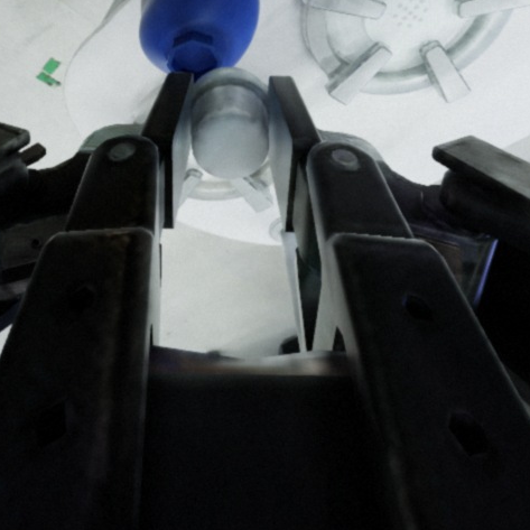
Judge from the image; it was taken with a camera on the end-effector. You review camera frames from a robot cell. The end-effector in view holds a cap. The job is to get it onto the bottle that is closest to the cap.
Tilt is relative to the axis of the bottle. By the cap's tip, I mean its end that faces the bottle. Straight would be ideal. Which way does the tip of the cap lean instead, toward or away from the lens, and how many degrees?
Away from the lens, 14°
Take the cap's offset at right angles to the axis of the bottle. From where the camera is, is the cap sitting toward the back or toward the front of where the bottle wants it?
front
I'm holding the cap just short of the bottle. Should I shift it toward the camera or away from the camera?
I should shift it away from the camera.
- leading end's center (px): (228, 104)
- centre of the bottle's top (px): (194, 64)
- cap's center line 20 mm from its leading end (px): (230, 139)
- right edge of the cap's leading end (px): (270, 105)
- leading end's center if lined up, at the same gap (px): (190, 106)
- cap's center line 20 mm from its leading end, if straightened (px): (231, 155)
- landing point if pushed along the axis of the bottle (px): (227, 62)
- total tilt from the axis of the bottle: 14°
